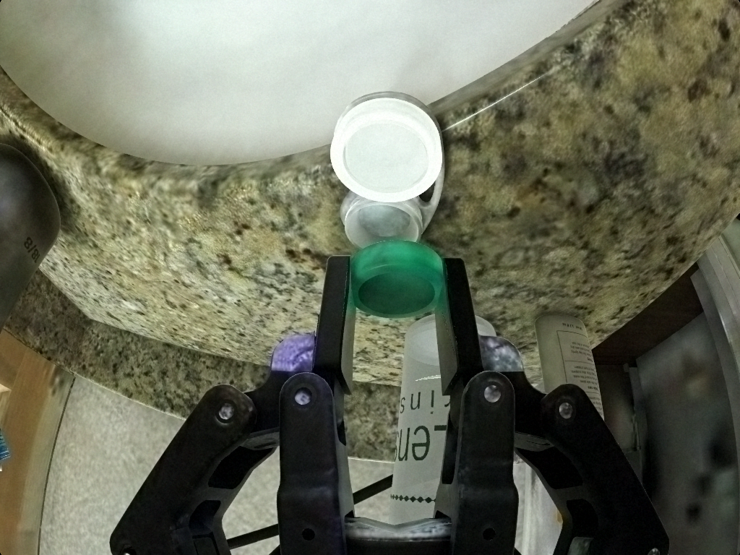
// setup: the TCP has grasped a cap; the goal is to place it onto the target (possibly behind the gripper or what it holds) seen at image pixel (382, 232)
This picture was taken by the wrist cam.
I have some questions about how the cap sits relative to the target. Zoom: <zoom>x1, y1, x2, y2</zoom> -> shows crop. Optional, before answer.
<zoom>290, 170, 500, 380</zoom>
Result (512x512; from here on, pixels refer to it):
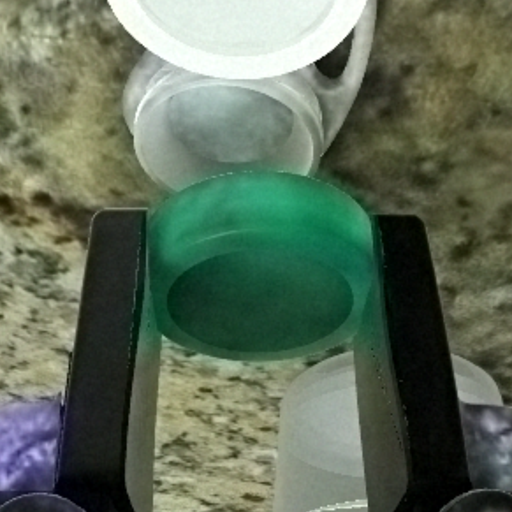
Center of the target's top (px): [226, 151]
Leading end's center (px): [259, 248]
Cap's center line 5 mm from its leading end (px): [259, 279]
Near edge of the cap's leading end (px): [269, 168]
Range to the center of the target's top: 11.0 cm
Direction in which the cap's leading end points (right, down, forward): [0.03, -0.80, 0.59]
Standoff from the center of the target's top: 0.014 m
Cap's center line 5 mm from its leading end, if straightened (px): [256, 279]

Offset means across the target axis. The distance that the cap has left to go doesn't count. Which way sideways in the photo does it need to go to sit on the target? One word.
left

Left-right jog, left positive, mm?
6 mm

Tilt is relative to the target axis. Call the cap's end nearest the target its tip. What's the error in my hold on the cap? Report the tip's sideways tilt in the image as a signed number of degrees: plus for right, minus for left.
-5°

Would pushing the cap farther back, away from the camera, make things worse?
Yes
